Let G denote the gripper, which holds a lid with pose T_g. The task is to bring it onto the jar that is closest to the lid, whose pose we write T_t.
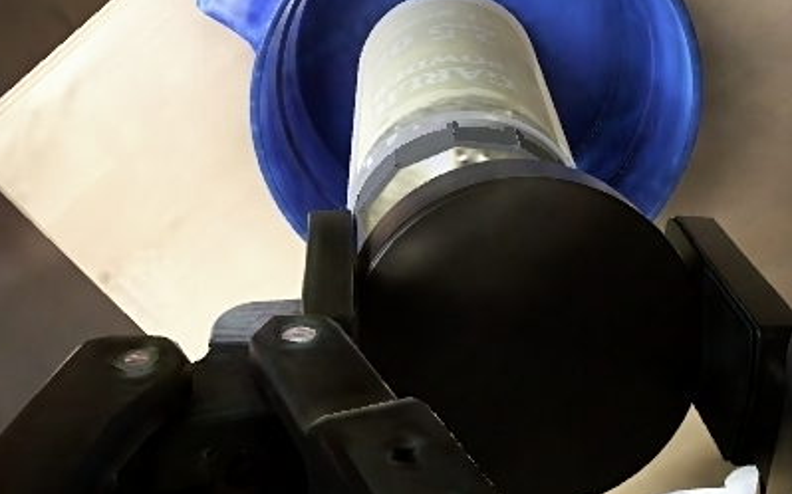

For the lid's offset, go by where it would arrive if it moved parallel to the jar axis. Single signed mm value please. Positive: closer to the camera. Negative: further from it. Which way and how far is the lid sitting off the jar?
7.9

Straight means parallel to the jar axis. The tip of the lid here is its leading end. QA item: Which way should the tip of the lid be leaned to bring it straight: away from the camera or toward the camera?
The tip should be leaned 11° toward the camera.

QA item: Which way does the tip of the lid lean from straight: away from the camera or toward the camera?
The tip leans 11° away from the camera.

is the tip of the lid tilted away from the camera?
yes

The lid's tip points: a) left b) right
a

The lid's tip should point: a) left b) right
b

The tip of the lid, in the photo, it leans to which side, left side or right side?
left

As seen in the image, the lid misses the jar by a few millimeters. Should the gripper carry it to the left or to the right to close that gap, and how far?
To the left, 4.4 mm

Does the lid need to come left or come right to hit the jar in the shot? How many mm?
Left, 4.4 mm
